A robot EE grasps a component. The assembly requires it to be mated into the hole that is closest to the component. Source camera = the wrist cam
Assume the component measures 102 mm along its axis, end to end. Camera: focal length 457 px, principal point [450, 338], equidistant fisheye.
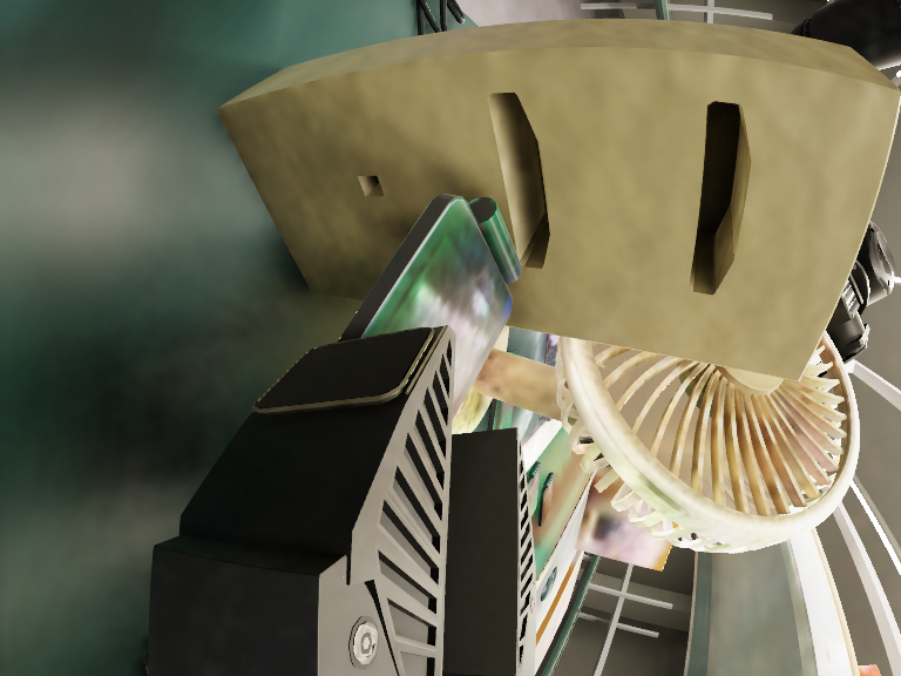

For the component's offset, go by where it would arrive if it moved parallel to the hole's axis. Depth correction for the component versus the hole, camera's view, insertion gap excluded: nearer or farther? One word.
nearer

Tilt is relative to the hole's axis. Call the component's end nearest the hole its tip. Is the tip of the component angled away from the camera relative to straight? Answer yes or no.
no

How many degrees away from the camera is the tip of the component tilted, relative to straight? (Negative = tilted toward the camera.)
-18°

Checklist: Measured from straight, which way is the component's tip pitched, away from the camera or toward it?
The tip is pitched 18° toward the camera.
